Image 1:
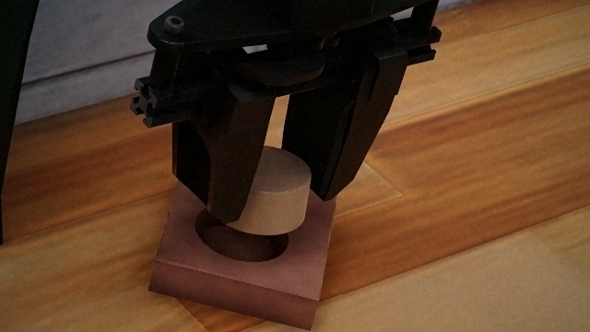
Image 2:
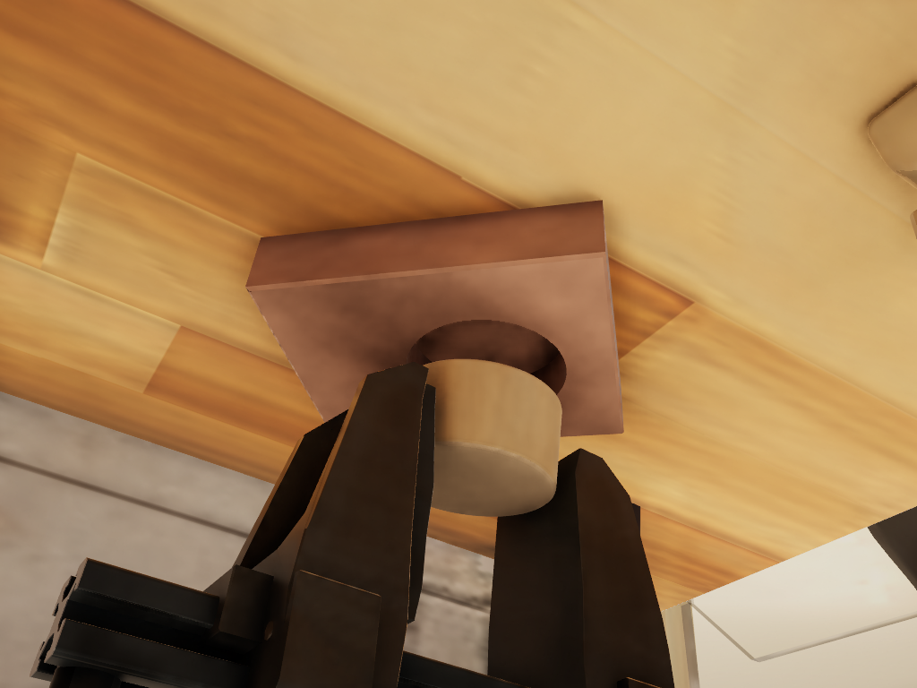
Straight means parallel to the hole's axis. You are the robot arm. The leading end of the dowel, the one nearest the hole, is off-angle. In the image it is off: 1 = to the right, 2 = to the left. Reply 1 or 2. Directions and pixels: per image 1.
1

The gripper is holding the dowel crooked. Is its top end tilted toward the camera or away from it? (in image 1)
away

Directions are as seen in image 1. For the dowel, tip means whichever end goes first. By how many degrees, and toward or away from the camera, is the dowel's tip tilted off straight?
5 degrees, toward the camera.

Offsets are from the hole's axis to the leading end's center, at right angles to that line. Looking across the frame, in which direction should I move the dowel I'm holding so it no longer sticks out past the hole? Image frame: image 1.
To the left.

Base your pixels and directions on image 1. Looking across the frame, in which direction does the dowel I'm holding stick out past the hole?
To the right.
